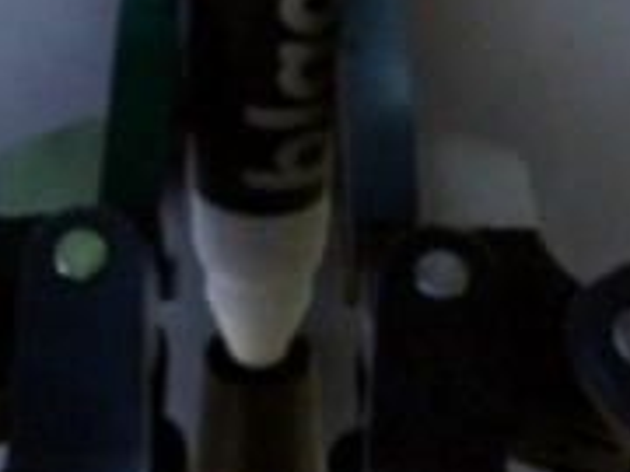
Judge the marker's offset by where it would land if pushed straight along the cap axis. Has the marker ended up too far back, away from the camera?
No
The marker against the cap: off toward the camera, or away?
toward the camera
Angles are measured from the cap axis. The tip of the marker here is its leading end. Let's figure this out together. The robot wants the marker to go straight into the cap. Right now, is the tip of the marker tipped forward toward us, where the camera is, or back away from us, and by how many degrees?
Back away from us, 4 degrees.
